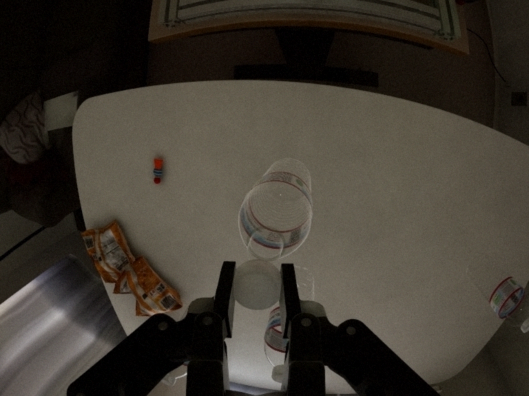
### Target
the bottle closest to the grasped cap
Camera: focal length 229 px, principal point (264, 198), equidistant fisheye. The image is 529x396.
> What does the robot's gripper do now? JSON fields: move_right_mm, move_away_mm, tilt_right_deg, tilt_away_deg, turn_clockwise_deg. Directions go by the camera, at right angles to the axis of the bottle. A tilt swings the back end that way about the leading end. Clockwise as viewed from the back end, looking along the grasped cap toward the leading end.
{"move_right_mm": -1.7, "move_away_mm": -5.8, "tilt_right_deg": -7, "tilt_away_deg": 15, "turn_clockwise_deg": 0}
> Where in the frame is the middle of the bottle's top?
(263, 252)
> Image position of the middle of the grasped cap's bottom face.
(257, 281)
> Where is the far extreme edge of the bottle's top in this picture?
(259, 265)
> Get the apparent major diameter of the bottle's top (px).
34 px
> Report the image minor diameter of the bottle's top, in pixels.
28 px
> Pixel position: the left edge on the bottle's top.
(247, 247)
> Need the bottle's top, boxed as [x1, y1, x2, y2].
[246, 237, 280, 266]
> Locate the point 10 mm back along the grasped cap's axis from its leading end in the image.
(257, 289)
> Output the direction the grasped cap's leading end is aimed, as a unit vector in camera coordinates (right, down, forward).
[-0.03, -0.11, 0.99]
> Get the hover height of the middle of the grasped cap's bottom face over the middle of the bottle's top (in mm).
22.9 mm
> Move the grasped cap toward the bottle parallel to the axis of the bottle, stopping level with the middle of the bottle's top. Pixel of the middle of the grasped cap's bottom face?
(263, 259)
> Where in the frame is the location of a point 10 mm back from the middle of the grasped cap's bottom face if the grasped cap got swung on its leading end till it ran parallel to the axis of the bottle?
(253, 292)
